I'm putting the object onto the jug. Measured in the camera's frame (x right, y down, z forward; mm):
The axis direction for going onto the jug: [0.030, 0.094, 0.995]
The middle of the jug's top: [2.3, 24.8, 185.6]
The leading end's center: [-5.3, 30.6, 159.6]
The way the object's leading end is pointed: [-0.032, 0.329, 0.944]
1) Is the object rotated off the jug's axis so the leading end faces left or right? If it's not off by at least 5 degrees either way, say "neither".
neither
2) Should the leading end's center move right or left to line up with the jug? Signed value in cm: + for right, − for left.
0.7
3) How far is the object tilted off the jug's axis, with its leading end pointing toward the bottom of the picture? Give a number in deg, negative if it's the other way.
13.8
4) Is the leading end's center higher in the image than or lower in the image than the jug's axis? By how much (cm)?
lower, 0.8 cm
